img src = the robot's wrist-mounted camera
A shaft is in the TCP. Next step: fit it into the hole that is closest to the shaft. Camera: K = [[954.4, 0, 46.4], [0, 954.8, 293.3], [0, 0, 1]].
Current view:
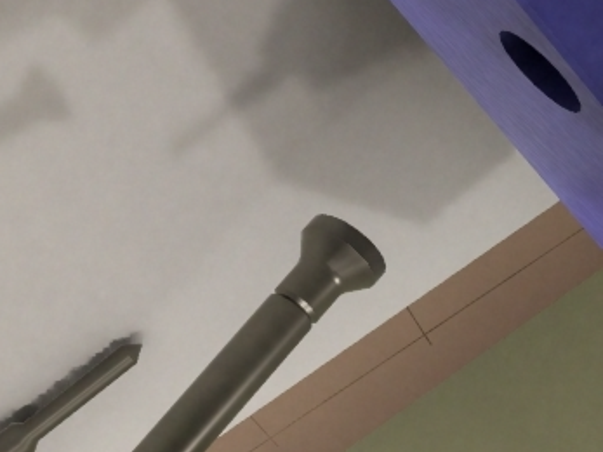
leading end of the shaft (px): (350, 242)
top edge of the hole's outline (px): (499, 31)
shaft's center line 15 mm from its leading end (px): (267, 337)
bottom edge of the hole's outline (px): (579, 112)
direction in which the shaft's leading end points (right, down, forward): [0.67, -0.72, 0.16]
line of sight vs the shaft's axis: 67 degrees
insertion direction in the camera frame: [0.71, -0.65, -0.27]

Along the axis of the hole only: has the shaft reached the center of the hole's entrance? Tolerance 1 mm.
no
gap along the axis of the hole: 25.3 mm
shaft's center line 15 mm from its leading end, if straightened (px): (250, 325)
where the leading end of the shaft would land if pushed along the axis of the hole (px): (537, 86)

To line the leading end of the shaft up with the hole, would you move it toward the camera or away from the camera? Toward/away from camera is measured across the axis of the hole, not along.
toward

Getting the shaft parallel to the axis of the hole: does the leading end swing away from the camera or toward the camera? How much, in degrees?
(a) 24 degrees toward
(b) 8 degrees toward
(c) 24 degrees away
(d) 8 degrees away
a

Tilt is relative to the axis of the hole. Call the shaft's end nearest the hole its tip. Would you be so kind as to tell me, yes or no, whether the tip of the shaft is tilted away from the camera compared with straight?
Yes

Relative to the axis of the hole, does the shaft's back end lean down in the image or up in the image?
down

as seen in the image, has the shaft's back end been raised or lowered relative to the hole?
it's been lowered.
